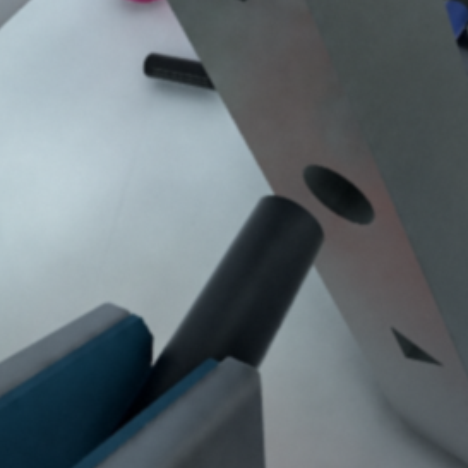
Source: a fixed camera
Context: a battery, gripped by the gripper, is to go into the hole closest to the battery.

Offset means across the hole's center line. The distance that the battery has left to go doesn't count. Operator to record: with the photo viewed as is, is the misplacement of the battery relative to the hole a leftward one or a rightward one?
Leftward
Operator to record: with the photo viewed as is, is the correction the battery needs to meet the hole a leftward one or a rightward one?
Rightward
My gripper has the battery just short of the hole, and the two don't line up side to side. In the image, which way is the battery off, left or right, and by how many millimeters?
Left, 4.4 mm
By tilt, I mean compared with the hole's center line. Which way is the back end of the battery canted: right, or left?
It's canted right.
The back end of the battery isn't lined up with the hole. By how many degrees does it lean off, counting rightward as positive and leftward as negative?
+5°
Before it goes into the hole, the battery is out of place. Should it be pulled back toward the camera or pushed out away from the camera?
Pushed out
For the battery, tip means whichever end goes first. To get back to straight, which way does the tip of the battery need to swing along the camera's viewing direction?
Toward the camera
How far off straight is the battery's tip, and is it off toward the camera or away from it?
8°, away from the camera
